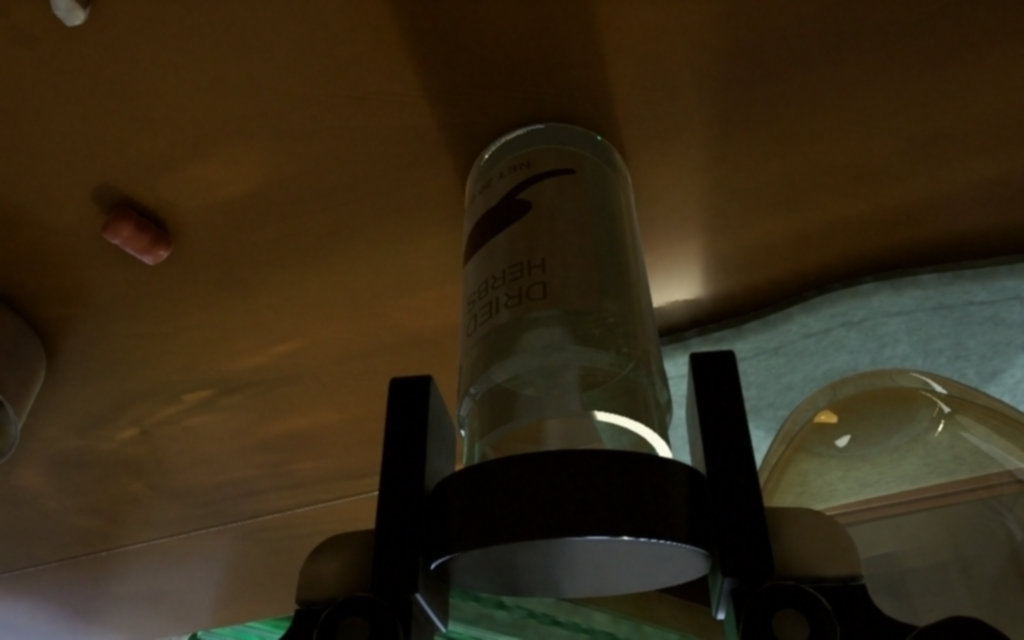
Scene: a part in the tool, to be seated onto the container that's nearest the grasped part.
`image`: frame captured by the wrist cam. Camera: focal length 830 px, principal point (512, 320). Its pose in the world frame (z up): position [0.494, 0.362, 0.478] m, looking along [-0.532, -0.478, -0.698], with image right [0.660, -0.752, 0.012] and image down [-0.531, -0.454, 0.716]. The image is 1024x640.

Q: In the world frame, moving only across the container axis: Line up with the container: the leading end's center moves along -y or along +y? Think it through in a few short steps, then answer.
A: Move right ≈ 0.1 mm, along [0.72, -0.69, 0.00]
Move to the far side ≈ 14.1 mm, along [-0.69, -0.72, 0.00]
y: 0.1 × -0.69 + 14.1 × -0.72 = -10.2 mm
Answer: -y

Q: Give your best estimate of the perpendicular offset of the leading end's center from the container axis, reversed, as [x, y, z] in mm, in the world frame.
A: [-9.7, -10.3, 0.0]

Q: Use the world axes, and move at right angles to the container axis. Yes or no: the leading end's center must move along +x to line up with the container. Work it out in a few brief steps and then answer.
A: Move right ≈ 0.1 mm, along [0.72, -0.69, 0.00]
Move to the far side ≈ 14.1 mm, along [-0.69, -0.72, 0.00]
x: 0.1 × 0.72 + 14.1 × -0.69 = -9.7 mm
Answer: no

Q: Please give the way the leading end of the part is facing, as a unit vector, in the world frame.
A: [0.20, 0.18, -0.96]

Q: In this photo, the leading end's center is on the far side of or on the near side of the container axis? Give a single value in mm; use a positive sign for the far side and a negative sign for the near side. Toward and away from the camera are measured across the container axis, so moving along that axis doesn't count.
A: -14.1

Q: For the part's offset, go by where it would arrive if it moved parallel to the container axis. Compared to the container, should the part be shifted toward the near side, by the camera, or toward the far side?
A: Toward the far side, 14.1 mm.

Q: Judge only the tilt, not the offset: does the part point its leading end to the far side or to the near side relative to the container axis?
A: near side

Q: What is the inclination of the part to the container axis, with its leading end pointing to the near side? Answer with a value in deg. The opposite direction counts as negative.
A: +16
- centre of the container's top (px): (567, 475)
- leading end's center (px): (568, 495)
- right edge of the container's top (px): (674, 469)
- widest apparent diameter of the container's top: 209 px
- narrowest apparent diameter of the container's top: 117 px
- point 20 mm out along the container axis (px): (575, 577)
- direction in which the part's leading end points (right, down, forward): [-0.02, -0.88, 0.48]
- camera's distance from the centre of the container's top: 15.5 cm
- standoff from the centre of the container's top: 13.1 mm
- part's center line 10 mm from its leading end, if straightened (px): (572, 552)
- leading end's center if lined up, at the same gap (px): (572, 539)
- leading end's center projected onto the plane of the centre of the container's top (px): (563, 428)
